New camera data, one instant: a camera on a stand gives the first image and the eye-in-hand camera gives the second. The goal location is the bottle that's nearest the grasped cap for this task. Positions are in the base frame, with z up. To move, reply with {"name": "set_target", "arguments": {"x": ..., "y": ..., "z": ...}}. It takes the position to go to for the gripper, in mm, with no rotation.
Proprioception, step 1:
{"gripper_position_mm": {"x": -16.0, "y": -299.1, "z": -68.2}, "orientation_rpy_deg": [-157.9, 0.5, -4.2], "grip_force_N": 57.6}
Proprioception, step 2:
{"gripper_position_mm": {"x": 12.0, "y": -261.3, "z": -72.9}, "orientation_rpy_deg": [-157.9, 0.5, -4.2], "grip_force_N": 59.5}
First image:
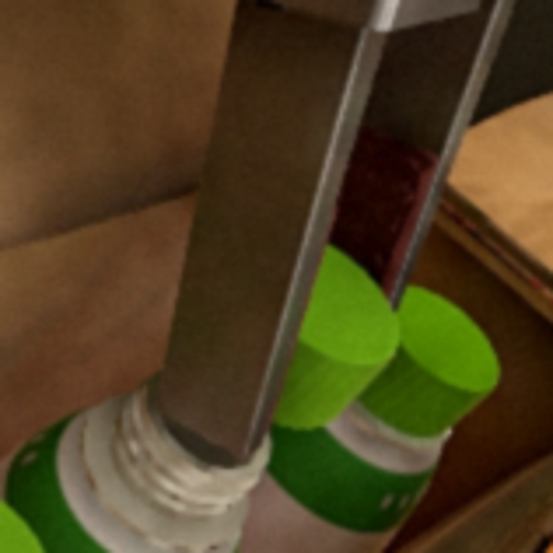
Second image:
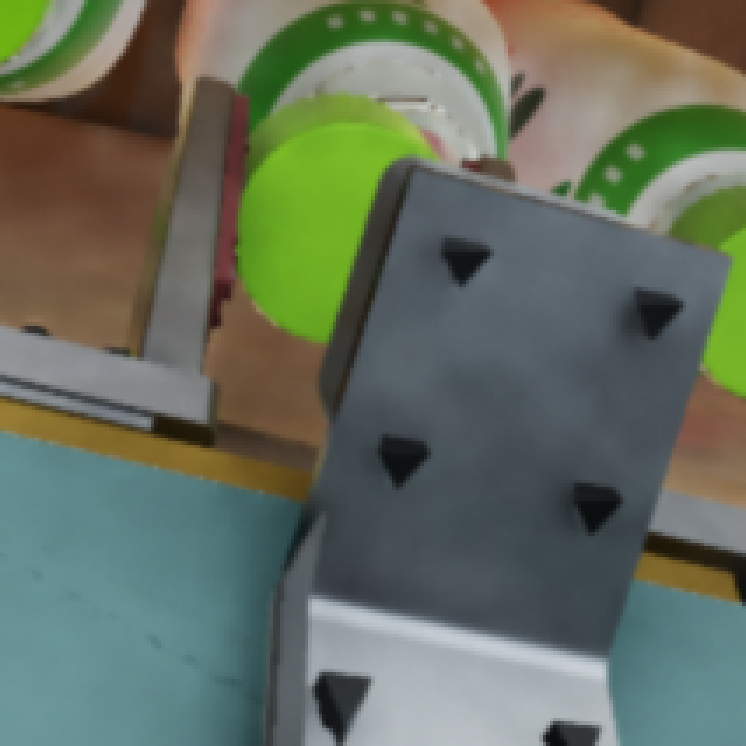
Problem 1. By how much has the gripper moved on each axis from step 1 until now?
{"x": 28.0, "y": 37.8, "z": -4.7}

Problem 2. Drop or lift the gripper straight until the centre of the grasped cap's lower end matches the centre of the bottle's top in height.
{"name": "set_target", "arguments": {"x": 12.0, "y": -261.3, "z": -82.8}}
